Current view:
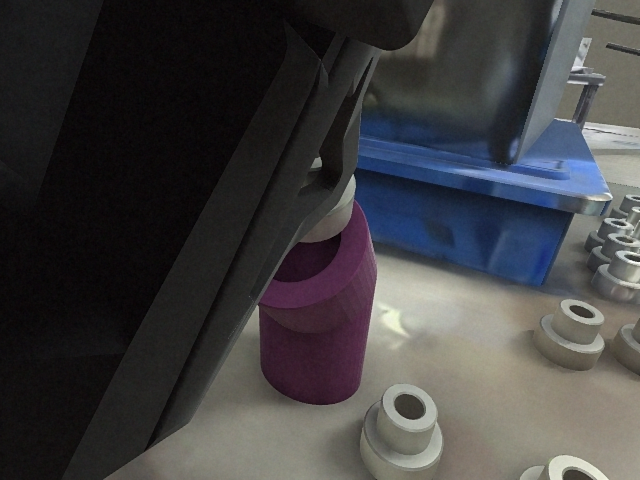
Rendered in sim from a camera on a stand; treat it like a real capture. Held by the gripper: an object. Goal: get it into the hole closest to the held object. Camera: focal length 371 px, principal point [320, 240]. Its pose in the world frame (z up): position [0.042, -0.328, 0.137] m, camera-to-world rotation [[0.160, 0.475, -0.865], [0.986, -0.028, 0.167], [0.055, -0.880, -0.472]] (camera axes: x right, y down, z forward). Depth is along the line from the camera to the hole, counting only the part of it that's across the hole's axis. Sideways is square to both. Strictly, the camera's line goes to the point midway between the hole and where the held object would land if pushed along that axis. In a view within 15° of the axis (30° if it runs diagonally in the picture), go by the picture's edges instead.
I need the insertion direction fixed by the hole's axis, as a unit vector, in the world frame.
[-0.48, 0.36, -0.80]
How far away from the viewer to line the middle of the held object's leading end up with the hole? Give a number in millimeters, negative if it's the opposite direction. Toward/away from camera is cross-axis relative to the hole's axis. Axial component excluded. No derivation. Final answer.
-4.3
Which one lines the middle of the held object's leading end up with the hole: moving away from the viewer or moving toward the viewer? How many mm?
4.3 mm toward
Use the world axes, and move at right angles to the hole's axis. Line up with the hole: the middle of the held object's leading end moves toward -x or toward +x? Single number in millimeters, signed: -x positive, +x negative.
-4.7
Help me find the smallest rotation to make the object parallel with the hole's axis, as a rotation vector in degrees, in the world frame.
[14, 5, -6]
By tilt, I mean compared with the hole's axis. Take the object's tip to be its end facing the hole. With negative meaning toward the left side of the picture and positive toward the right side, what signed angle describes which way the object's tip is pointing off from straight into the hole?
-17°
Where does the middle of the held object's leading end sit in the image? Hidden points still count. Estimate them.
[308, 207]
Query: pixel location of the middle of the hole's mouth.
[295, 239]
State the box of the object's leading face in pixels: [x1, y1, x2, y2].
[264, 176, 351, 242]
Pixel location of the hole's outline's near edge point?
[314, 276]
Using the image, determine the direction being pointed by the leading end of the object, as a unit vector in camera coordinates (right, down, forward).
[-0.03, 0.59, 0.81]
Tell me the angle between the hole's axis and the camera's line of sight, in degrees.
34
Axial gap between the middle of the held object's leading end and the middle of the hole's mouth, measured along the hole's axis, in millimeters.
7.1 mm
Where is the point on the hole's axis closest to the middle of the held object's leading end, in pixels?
[289, 228]
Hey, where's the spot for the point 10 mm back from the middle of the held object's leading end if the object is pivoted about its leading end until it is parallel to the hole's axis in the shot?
[300, 189]
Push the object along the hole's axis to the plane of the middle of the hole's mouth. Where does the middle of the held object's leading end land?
[313, 218]
